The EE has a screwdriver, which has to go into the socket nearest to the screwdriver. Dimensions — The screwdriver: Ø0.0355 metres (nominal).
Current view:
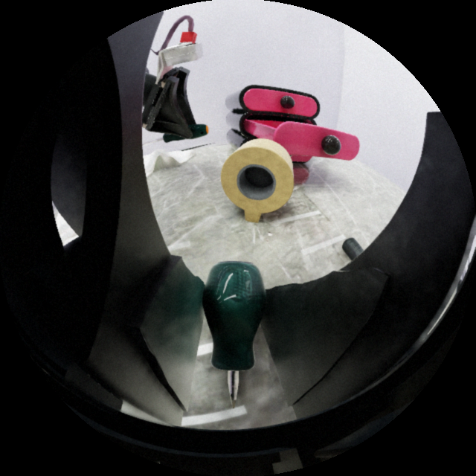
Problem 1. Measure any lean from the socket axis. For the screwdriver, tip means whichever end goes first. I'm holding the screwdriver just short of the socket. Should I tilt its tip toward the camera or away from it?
Away from the camera.
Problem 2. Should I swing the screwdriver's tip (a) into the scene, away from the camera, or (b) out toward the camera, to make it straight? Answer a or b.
a
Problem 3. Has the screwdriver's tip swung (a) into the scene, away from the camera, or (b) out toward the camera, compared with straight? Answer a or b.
b
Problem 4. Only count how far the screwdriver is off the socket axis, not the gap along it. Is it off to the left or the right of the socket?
right
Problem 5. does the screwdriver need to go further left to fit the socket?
yes
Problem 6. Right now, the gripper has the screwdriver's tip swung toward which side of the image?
Left
